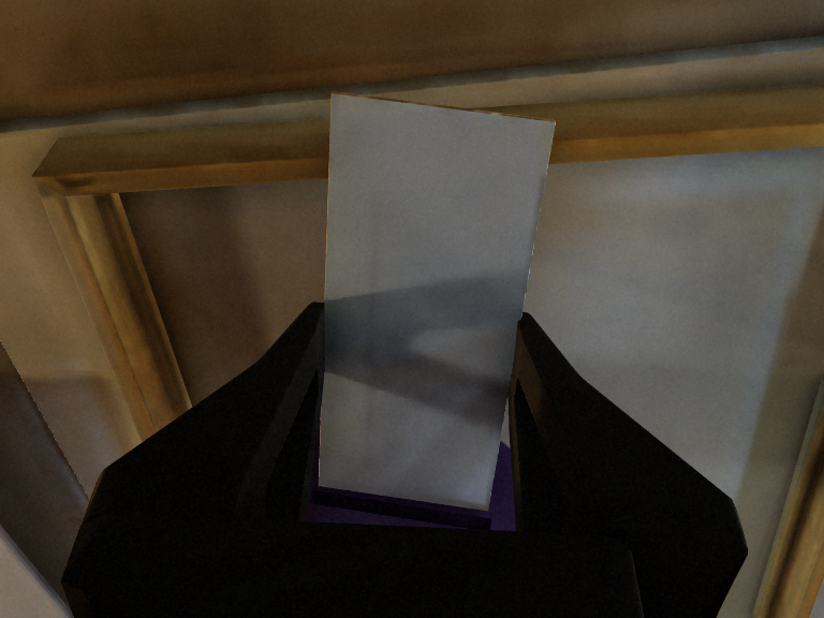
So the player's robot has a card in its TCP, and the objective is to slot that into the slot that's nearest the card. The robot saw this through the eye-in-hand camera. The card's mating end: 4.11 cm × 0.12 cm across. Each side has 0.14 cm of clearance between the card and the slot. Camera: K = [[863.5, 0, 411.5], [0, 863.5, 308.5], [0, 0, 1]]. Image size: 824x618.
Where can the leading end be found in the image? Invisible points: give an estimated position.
[402, 498]
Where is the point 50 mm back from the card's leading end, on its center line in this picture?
[420, 320]
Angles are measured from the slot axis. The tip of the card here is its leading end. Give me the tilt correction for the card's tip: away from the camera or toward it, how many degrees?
Away from the camera, 8°
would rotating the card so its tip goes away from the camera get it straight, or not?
yes
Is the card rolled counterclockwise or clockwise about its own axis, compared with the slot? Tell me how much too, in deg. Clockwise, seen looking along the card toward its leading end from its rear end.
0°
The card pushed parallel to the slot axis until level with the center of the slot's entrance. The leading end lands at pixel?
[401, 504]
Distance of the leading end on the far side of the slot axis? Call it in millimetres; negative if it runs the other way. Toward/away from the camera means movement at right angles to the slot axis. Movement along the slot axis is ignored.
1.9
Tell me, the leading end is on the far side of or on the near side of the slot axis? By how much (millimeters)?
Far side, 1.9 mm
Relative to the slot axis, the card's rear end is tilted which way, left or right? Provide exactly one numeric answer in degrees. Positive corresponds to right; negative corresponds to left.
1
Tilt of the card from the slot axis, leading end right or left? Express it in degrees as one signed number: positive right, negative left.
-1
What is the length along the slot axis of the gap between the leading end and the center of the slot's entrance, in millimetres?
2.4 mm
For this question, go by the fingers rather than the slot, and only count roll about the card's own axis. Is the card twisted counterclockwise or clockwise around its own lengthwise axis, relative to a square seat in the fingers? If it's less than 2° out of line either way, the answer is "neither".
Clockwise
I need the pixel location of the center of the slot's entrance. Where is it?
[400, 510]
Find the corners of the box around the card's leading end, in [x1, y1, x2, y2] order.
[318, 483, 487, 513]
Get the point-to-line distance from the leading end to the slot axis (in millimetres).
2.0 mm
